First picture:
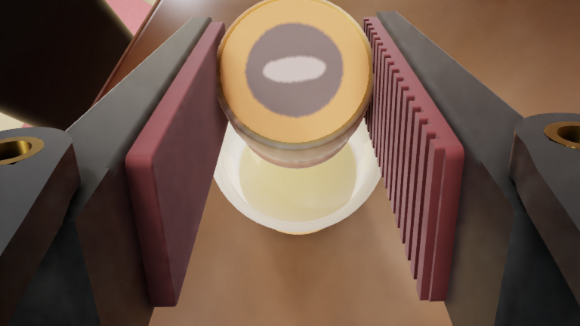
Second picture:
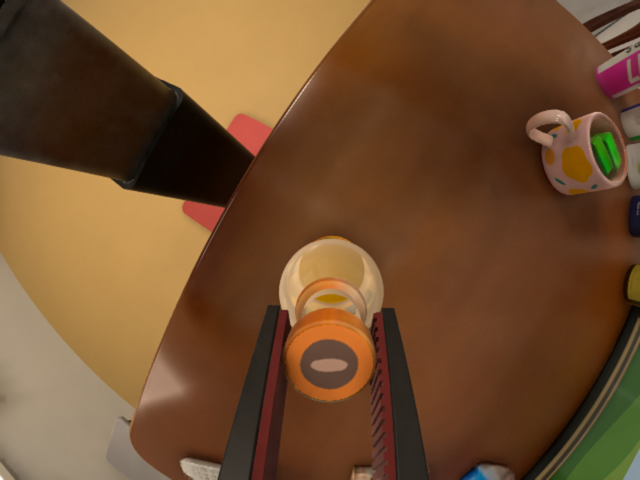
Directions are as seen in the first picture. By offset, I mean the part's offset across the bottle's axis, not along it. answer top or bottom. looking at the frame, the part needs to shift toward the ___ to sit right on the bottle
top

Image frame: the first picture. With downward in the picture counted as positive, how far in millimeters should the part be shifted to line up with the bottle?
-4.3 mm
